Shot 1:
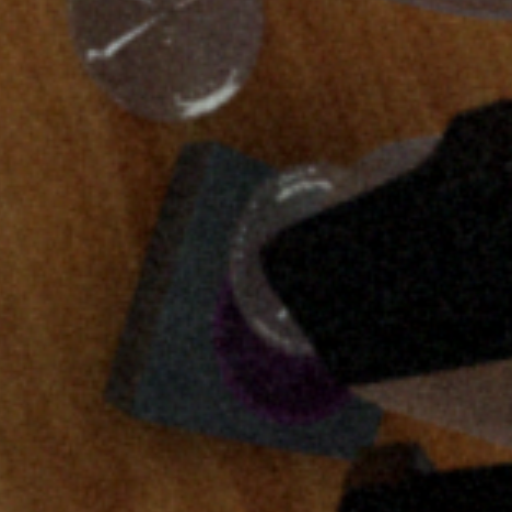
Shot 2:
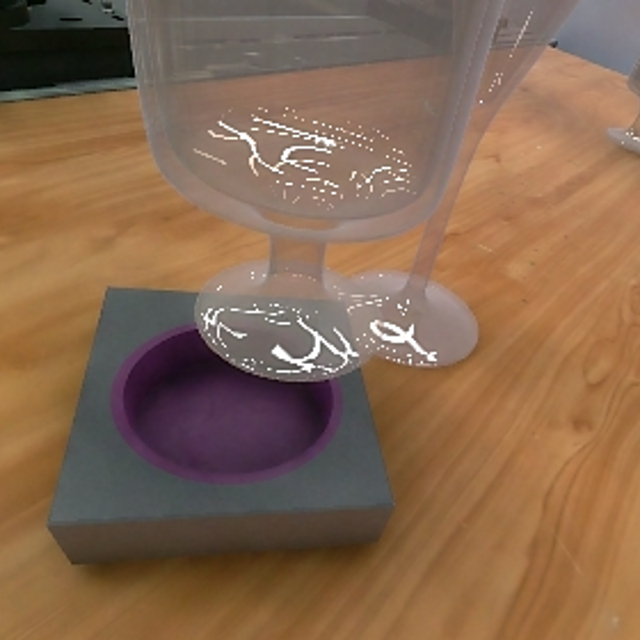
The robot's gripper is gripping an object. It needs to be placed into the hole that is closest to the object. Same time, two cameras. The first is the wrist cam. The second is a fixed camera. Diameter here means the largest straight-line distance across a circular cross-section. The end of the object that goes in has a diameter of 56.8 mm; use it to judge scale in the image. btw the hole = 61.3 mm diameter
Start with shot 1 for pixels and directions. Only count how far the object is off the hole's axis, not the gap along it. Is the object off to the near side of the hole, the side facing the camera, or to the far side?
near
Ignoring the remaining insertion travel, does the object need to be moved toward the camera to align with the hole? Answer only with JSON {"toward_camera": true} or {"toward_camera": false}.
{"toward_camera": false}
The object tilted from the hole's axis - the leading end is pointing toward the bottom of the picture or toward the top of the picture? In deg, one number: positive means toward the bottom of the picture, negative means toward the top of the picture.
-1
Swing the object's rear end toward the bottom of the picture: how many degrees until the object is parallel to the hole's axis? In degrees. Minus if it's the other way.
-1
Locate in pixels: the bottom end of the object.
(311, 258)
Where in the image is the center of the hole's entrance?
(306, 322)
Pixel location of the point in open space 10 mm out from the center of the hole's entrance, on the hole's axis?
(325, 327)
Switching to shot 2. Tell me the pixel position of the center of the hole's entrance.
(233, 390)
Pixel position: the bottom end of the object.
(292, 320)
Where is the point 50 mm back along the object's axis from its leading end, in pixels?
(306, 140)
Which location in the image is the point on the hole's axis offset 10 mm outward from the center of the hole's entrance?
(233, 366)
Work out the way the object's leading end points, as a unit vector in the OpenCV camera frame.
[-0.17, 0.63, 0.76]
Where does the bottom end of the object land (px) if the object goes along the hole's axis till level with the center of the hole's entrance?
(288, 357)
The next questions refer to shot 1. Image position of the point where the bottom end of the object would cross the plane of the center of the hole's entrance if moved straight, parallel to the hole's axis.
(283, 255)
